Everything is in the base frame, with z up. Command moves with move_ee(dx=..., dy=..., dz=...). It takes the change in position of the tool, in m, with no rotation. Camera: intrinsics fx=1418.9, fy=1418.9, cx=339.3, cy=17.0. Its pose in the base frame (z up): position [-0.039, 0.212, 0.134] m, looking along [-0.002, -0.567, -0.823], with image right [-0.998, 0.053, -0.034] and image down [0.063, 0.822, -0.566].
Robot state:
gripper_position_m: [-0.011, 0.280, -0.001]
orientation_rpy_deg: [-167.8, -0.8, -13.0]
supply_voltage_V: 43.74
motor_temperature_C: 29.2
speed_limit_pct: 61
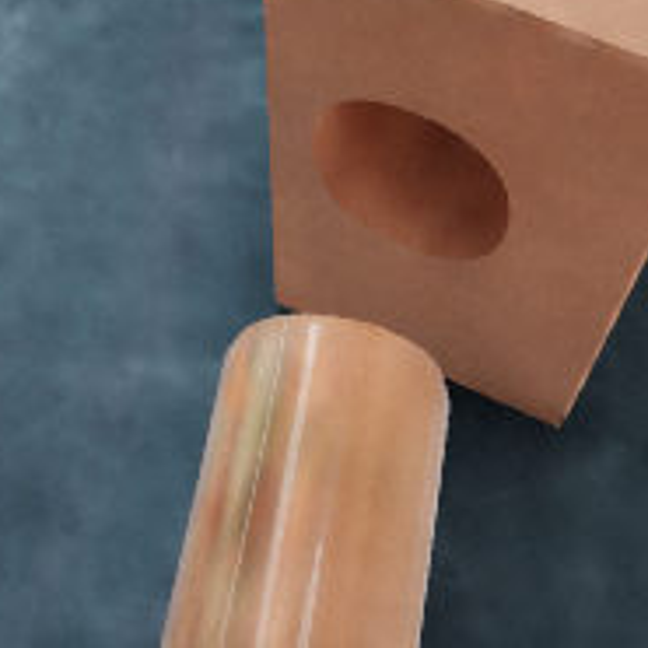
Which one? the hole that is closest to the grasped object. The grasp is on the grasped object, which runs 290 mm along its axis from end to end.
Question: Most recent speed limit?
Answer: 61%

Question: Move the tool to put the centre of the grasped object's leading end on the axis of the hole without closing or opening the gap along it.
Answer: move_ee(dx=0.003, dy=-0.001, dz=-0.005)
